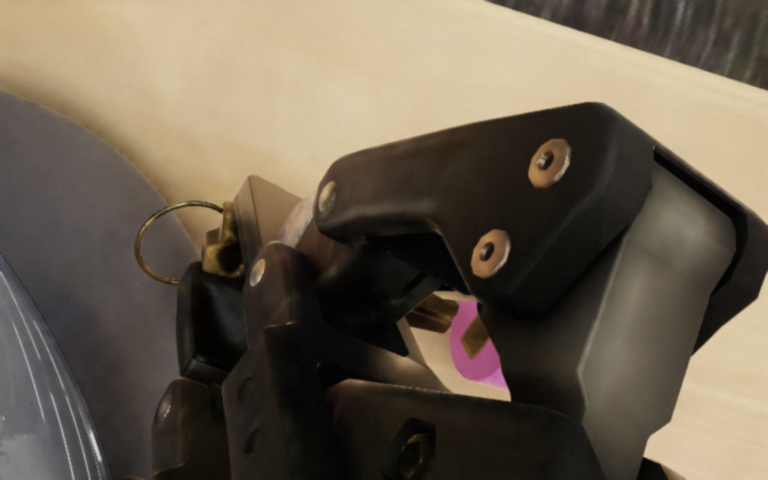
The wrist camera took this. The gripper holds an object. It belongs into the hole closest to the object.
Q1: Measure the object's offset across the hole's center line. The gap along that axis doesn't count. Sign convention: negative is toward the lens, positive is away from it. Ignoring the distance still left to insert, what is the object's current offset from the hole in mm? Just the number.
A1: 2.5
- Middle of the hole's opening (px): [483, 326]
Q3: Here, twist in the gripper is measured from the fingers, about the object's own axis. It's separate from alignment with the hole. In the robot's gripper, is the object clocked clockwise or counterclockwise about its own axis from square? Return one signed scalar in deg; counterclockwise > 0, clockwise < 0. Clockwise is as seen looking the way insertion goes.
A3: -5
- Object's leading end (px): [451, 315]
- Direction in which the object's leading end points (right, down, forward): [0.83, 0.31, 0.46]
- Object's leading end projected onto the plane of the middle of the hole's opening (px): [478, 323]
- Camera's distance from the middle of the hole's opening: 19.7 cm
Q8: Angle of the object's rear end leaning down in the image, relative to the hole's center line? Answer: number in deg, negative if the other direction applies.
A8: 0
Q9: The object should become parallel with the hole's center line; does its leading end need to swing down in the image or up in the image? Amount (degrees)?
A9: 0 degrees
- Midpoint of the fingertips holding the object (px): [255, 245]
